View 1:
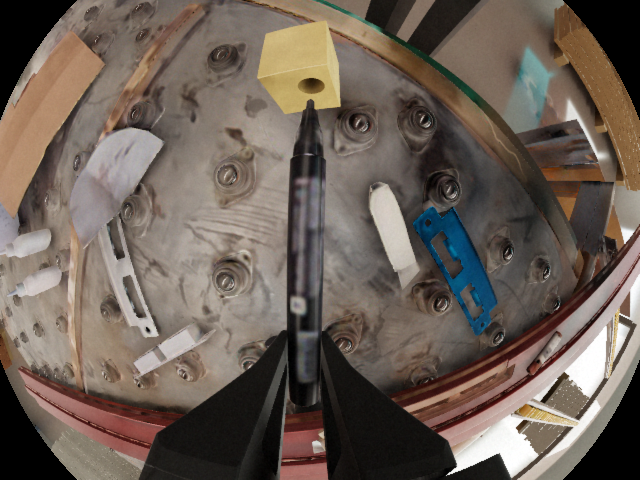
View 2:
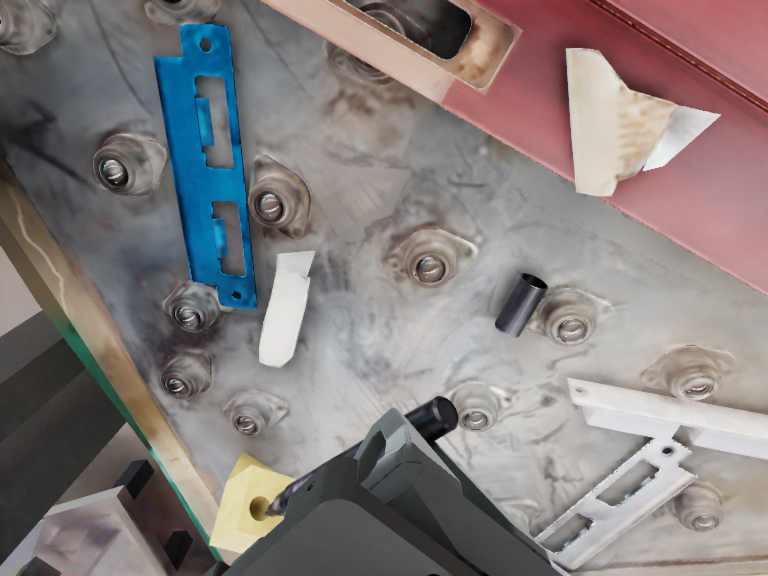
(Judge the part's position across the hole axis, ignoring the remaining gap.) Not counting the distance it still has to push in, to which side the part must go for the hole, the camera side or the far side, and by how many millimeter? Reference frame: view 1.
To the far side, 7.3 mm.

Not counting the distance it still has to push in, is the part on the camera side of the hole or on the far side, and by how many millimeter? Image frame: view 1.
On the camera side, 7.3 mm.

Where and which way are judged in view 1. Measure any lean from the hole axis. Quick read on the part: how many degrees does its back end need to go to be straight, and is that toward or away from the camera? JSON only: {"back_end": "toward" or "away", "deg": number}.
{"back_end": "toward", "deg": 3}

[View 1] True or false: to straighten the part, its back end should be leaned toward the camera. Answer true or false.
true
